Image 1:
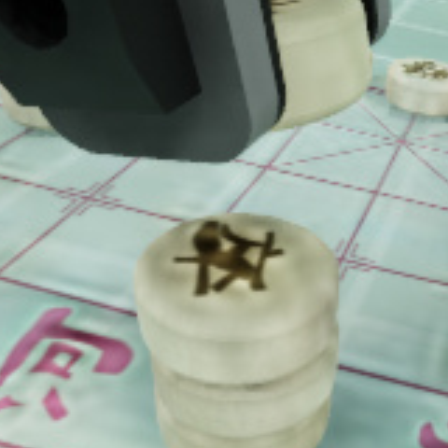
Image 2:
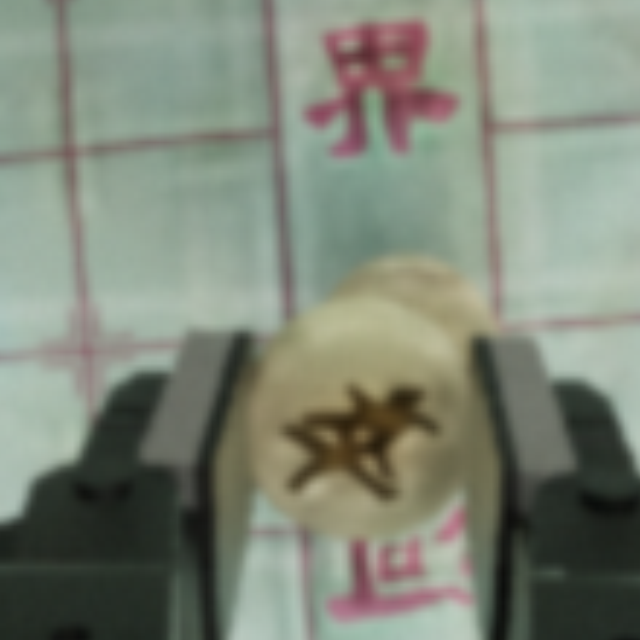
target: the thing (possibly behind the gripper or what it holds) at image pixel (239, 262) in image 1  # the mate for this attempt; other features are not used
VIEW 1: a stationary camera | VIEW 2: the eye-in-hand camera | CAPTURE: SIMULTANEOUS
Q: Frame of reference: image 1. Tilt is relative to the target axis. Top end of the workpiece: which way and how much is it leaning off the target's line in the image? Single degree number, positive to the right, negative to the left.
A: -10°
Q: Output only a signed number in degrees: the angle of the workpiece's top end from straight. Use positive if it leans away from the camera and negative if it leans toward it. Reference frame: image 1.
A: 5
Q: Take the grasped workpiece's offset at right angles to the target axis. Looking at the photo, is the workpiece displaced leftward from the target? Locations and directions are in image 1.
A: No
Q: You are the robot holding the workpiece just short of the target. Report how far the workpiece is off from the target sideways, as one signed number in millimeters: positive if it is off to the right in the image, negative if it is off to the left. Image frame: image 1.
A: +3 mm
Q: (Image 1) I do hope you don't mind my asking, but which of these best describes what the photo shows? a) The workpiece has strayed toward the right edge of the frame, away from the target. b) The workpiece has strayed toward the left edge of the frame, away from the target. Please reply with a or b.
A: a
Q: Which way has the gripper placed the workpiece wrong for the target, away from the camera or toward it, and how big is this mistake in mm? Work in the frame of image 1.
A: Away from the camera, 5 mm.
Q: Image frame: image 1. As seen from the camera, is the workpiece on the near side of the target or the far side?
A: far
